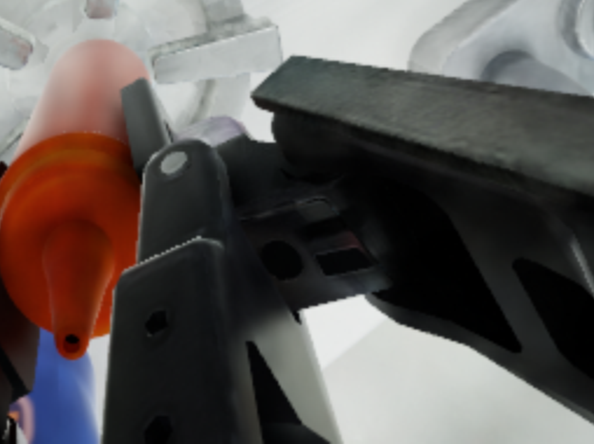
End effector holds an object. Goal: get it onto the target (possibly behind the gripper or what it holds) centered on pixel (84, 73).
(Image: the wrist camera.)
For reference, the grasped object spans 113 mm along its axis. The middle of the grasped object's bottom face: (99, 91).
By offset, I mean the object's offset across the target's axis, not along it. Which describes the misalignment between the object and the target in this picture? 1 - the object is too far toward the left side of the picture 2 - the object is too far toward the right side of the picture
2
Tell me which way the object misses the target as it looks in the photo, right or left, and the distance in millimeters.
Right, 2.8 millimeters
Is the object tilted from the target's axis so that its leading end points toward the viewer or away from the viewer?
Away
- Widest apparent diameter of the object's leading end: 108 px
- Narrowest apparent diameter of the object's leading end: 104 px
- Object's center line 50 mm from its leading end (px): (92, 152)
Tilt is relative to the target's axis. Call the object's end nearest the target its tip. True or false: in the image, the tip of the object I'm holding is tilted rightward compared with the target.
True
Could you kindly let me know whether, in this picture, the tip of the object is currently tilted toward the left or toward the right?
The tip is tilted toward the right.
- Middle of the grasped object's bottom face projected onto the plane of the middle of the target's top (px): (92, 73)
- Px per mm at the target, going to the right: 2.8
